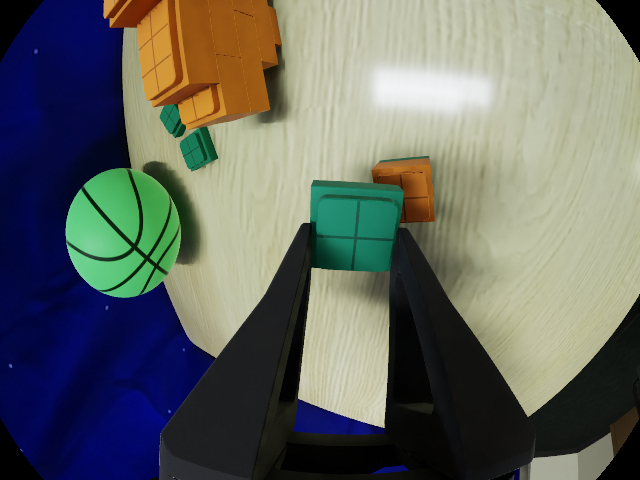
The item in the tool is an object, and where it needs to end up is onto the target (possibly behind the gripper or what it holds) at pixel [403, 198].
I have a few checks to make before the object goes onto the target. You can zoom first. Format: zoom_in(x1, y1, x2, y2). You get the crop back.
zoom_in(290, 130, 460, 300)
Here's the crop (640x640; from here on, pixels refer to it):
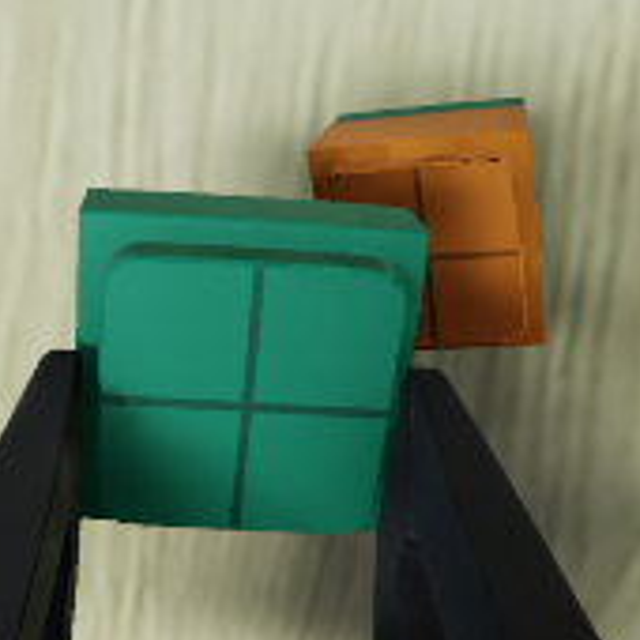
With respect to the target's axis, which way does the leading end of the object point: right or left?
Left
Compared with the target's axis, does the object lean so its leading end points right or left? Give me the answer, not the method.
Left
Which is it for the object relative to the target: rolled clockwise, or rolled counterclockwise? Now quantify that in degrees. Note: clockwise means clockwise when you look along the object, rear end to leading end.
Clockwise, 15°
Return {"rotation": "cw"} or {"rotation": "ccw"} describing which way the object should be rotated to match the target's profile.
{"rotation": "ccw"}
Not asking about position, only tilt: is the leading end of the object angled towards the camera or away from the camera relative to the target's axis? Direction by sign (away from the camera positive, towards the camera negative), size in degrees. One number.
+10
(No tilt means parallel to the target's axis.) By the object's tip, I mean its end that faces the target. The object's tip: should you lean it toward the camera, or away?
toward
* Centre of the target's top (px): (426, 258)
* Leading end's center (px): (237, 346)
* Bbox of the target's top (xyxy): [318, 156, 528, 351]
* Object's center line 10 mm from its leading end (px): (244, 386)
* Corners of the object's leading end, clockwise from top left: (86, 187), (408, 207), (366, 487), (81, 473)
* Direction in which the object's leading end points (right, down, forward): [0.06, -0.44, 0.90]
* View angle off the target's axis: 19°
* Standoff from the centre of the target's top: 40.8 mm
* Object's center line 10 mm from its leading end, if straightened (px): (208, 390)
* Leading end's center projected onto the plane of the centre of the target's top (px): (315, 230)
